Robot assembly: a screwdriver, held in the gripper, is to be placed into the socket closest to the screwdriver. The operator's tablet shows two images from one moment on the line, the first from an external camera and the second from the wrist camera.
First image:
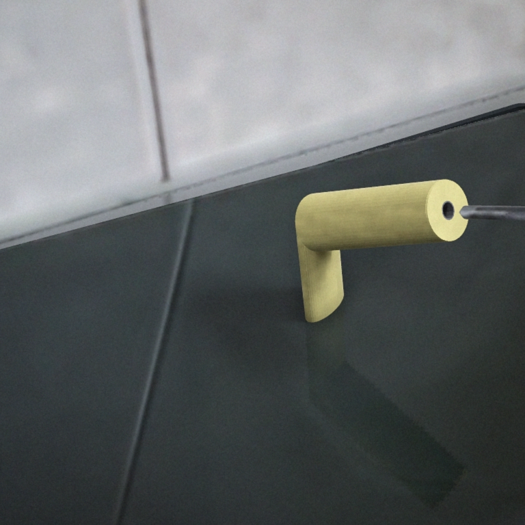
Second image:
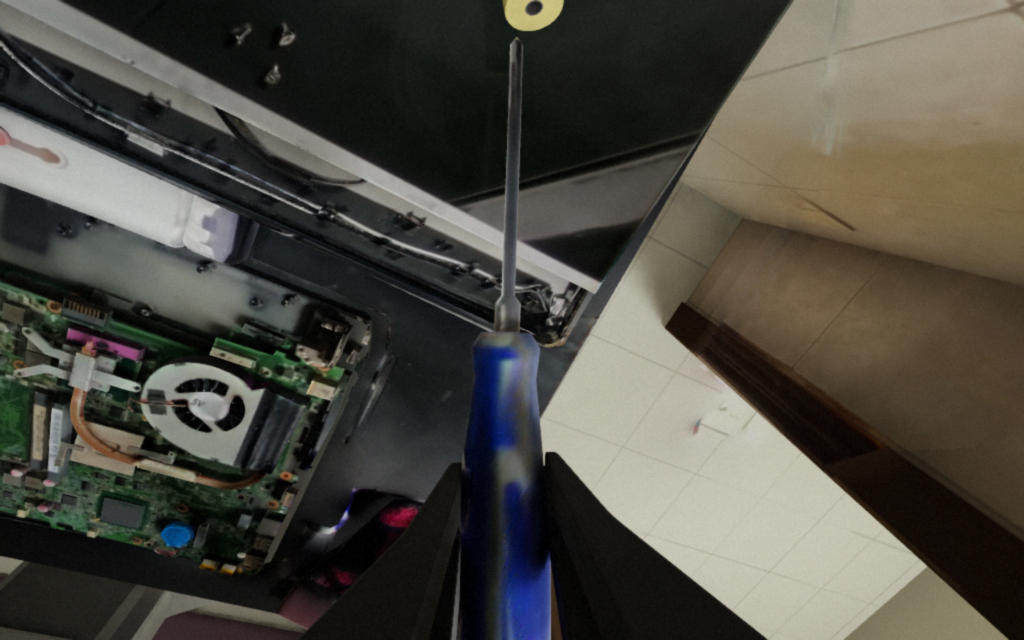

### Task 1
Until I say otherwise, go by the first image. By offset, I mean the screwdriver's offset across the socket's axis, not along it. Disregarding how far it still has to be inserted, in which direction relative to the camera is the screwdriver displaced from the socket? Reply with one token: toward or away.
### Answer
toward

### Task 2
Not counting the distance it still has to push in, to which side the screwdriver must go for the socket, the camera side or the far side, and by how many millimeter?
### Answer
To the far side, 7.4 mm.

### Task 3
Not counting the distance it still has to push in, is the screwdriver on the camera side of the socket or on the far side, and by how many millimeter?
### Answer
On the camera side, 7.4 mm.

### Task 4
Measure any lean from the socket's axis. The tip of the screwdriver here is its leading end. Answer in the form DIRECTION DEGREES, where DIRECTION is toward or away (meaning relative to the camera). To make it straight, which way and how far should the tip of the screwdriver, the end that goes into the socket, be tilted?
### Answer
toward 9

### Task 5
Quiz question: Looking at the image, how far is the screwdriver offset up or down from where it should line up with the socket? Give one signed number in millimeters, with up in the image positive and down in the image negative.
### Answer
-0.8 mm

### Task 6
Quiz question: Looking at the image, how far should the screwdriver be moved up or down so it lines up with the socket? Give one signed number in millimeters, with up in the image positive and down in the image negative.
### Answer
+0.8 mm

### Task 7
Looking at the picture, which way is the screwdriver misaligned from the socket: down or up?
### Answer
Down

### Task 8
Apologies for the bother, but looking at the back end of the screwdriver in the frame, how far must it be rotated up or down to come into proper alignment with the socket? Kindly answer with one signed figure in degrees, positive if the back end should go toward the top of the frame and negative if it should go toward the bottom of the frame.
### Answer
+4°

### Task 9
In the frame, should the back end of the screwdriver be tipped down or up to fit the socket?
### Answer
up
